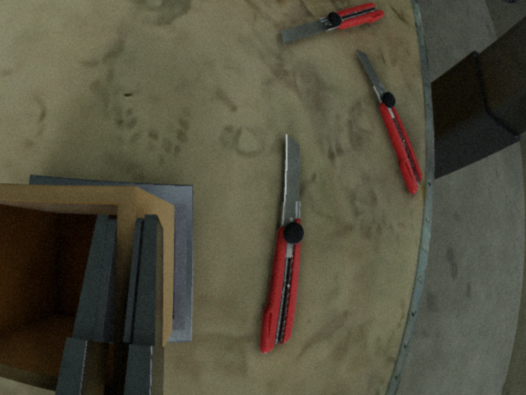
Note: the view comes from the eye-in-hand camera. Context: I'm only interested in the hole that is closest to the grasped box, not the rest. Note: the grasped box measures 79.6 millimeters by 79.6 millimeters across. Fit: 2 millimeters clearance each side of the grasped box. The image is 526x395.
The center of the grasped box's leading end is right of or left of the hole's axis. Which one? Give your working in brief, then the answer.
Leading end at [109, 267], hole at [120, 265]
Gap along the axis ≈ 52.6 mm
Pushed straight in, it lands at [106, 266]
Its miss has a component of 14.3 px left
Scale that way ≈ 1.32 px/mm
Offset = 14.3 / 1.32 = 10.8 mm
So: Left
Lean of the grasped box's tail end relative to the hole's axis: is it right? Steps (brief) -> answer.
Leading end at [109, 267]
50 mm back along its center line: [78, 276]
If it were straight, that would be at [113, 268]
The difference has a component of 34.8 px left
At about 2.06 px/mm, that's 34.8 / 2.06 = 16.9 mm
Its tail end leans asin(16.9 / 50) = 20° that way, so its leading end points right
So: No
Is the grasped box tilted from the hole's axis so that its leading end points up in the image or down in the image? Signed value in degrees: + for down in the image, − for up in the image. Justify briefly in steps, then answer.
Leading end at [109, 267]
50 mm back along its center line: [78, 276]
If it were straight, that would be at [113, 268]
The difference has a component of 8.8 px down in the image
At about 1.99 px/mm, that's 8.8 / 1.99 = 4.4 mm
Its tail end leans asin(4.4 / 50) = 5° that way, so its leading end points up in the image
So: -5
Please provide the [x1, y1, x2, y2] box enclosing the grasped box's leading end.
[50, 203, 174, 333]
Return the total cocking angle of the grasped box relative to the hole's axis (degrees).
20 deg
